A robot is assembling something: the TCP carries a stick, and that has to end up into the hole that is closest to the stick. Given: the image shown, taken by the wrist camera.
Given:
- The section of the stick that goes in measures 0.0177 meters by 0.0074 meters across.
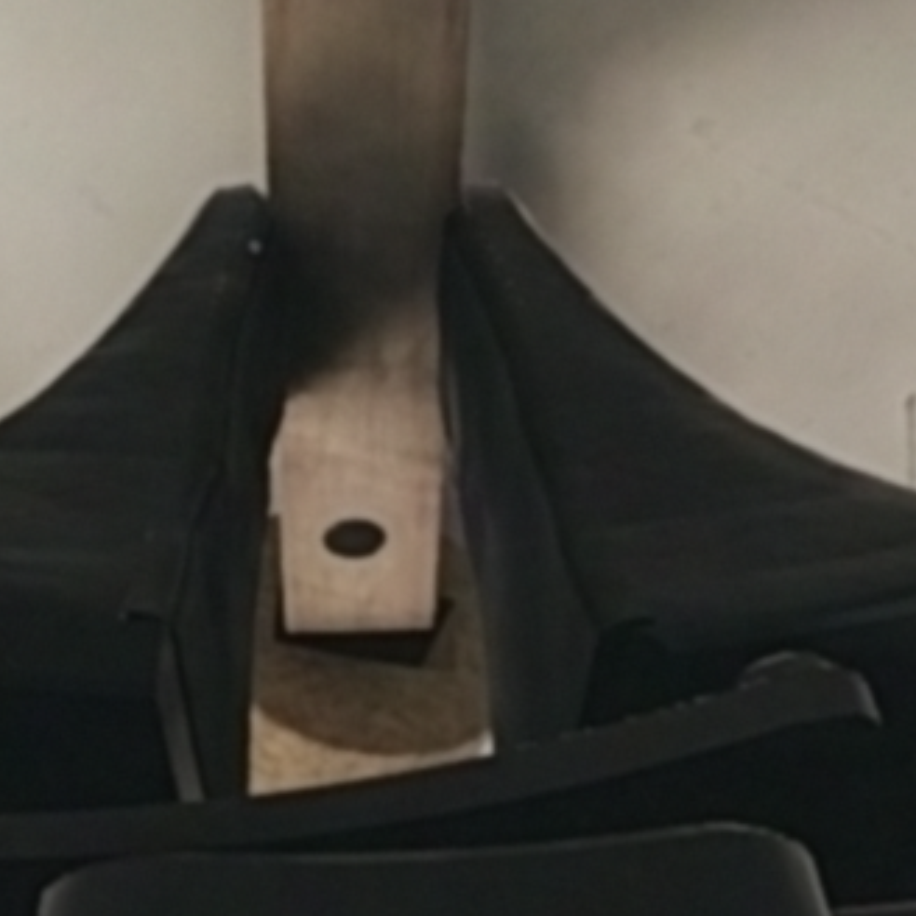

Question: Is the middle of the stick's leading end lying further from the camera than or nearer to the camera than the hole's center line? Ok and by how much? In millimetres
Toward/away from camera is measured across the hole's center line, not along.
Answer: nearer, 3 mm

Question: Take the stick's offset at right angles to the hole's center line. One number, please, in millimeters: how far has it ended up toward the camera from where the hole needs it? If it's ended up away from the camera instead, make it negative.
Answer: +3 mm

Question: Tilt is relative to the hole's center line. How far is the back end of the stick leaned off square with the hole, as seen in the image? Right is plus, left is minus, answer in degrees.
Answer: -13°

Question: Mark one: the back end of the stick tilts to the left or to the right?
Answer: left

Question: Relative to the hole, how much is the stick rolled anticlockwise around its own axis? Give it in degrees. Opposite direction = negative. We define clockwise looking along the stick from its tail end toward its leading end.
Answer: +5

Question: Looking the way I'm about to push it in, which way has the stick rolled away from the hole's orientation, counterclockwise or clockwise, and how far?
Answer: Counterclockwise, 5°.

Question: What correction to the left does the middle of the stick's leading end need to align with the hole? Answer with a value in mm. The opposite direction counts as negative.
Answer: -2

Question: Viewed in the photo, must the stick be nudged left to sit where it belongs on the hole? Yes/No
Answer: No
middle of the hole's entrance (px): (367, 621)
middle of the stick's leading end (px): (359, 609)
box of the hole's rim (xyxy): [272, 566, 456, 675]
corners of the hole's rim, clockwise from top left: (282, 566), (455, 598), (456, 675), (272, 642)

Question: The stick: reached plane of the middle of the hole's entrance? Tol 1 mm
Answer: no
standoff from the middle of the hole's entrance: 5 mm
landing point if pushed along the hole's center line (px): (349, 632)
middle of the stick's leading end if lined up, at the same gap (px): (377, 598)
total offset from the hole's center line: 3 mm
